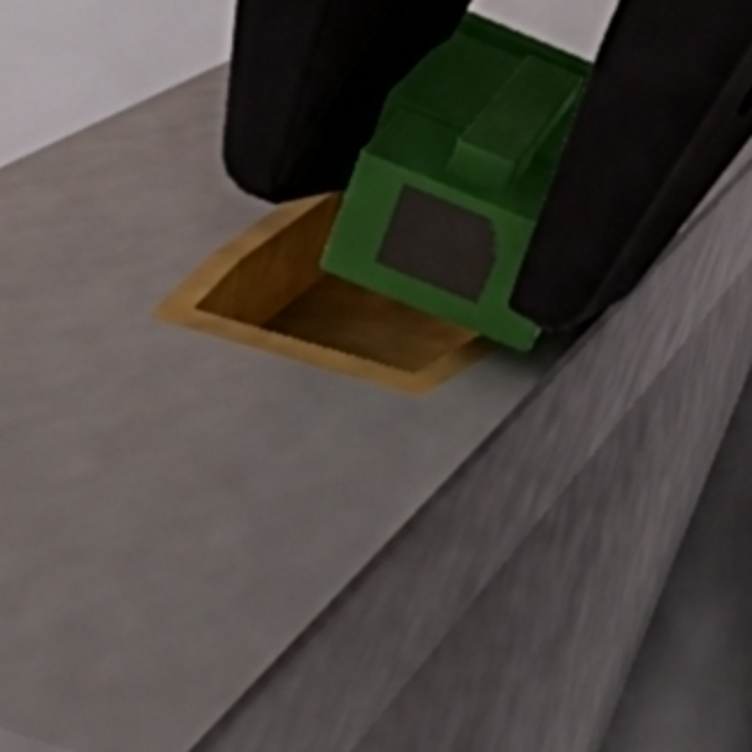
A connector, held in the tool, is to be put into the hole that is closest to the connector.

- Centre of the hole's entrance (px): x=388, y=274
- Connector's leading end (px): x=473, y=245
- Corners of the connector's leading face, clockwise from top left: x=415, y=138, x=623, y=224, x=540, y=369, x=296, y=270
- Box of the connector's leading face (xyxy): [296, 138, 623, 369]
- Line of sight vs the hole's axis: 67 degrees
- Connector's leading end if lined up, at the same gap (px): x=394, y=238
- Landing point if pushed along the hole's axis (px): x=466, y=281
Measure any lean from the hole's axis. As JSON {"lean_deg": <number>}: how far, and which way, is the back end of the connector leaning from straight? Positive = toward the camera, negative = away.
{"lean_deg": 5}
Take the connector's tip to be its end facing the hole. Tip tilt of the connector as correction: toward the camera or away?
As correction, the tip should be tilted 5° toward the camera.
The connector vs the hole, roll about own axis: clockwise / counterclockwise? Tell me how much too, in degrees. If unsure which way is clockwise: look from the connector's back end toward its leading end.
Counterclockwise, 7 degrees
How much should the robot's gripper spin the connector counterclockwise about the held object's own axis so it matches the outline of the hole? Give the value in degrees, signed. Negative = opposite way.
-7
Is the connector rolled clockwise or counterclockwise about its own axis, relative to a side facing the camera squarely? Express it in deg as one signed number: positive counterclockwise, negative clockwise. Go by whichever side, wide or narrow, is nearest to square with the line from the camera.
-7
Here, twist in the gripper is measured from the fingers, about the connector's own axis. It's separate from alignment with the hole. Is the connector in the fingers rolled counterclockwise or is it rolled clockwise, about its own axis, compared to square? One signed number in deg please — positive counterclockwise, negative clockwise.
8
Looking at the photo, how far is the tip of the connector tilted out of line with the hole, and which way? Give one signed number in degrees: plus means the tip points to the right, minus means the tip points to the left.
-9°
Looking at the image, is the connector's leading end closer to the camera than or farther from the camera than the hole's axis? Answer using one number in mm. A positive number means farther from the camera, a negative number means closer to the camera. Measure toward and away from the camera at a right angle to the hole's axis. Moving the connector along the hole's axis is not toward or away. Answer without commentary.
1
